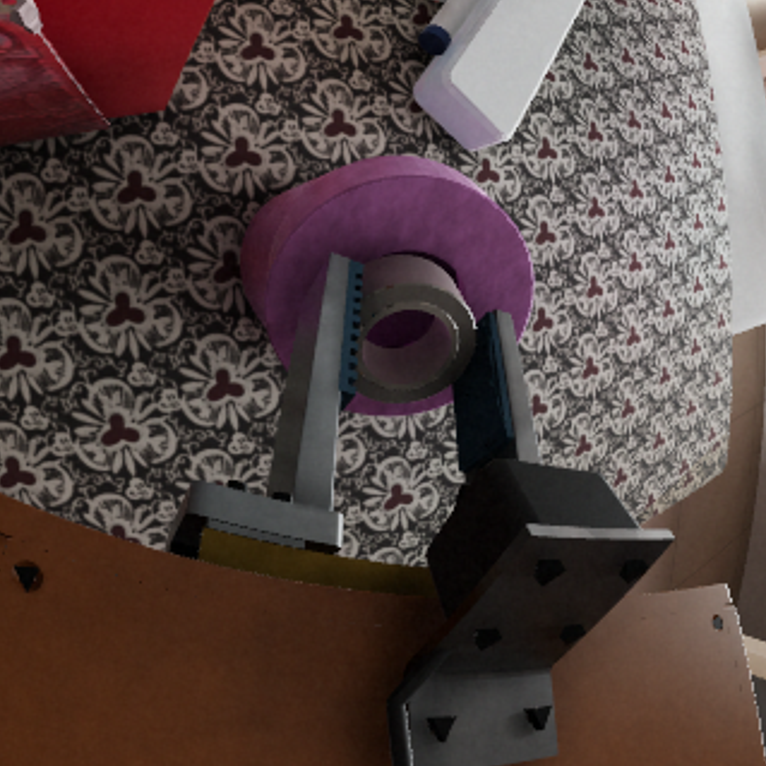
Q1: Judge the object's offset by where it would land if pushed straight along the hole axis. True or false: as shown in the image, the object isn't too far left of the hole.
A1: False
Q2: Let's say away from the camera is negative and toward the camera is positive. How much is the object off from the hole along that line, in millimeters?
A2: +2.4 mm
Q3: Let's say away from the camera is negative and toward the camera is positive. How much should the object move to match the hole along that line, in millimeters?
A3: -2.4 mm
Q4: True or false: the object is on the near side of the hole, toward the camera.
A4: True
